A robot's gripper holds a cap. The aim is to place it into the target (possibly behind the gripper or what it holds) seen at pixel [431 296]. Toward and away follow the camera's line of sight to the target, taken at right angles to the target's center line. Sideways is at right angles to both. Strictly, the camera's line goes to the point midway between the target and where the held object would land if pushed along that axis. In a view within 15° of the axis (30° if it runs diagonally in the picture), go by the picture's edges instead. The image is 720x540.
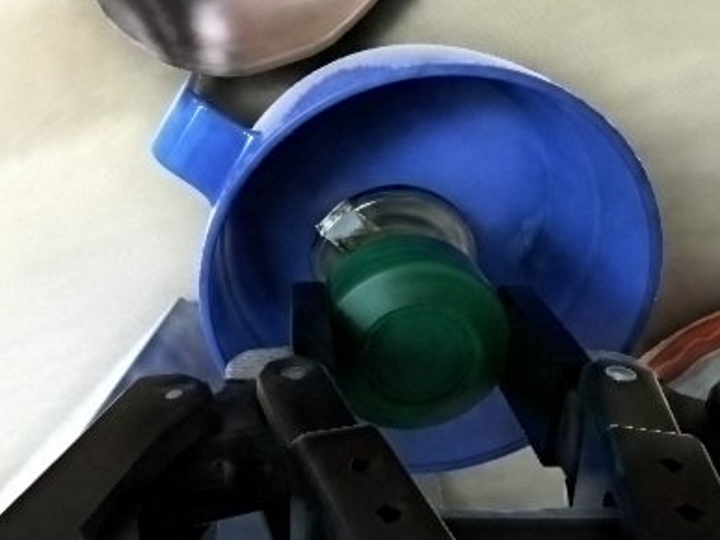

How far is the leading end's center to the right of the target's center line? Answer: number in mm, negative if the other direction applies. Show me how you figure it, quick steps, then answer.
Leading end at (402, 314), target at (431, 296)
Gap along the axis ≈ 2.8 mm
Pushed straight in, it lands at (400, 308)
Its miss has a component of 33.4 px left
Scale that way ≈ 4.33 px/mm
Offset = 33.4 / 4.33 = 7.7 mm
Answer: -7.7

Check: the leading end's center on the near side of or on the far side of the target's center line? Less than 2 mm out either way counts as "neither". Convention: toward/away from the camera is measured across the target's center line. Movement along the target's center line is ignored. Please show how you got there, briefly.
Leading end at (402, 314), target at (431, 296)
Gap along the axis ≈ 2.8 mm
Pushed straight in, it lands at (400, 308)
Its miss has a component of 0.6 px to the far side
Scale that way ≈ 3.68 px/mm
Offset = 0.6 / 3.68 = 0.2 mm
Answer: neither
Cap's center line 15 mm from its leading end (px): (414, 348)
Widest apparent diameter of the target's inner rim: 450 px
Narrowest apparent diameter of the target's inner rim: 383 px
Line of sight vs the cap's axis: 31 degrees
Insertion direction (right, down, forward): [-0.04, -0.42, 0.91]
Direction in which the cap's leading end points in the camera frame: [-0.03, -0.38, 0.92]
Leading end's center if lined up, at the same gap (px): (434, 302)
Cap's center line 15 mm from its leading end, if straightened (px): (415, 351)
